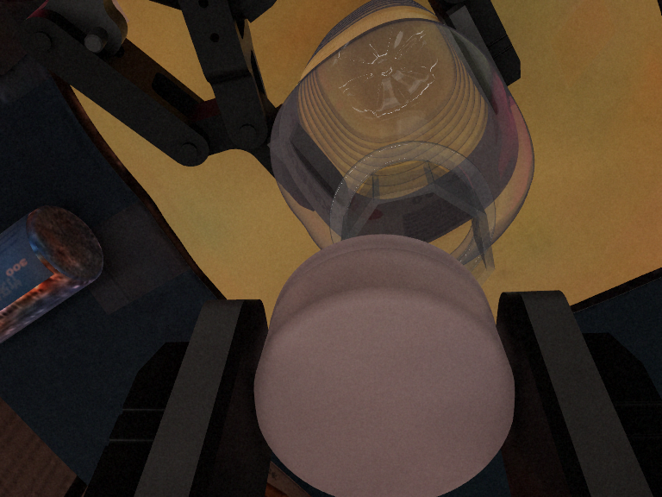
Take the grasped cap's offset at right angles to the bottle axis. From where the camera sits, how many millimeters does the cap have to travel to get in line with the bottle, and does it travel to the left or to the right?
6.9 mm, to the right
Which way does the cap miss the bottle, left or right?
left
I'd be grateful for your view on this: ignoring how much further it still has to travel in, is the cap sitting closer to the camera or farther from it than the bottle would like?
farther
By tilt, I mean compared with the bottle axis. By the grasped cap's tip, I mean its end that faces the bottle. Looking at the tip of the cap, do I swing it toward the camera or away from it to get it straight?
Toward
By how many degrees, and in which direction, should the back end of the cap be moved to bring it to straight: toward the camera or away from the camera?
2°, away from the camera
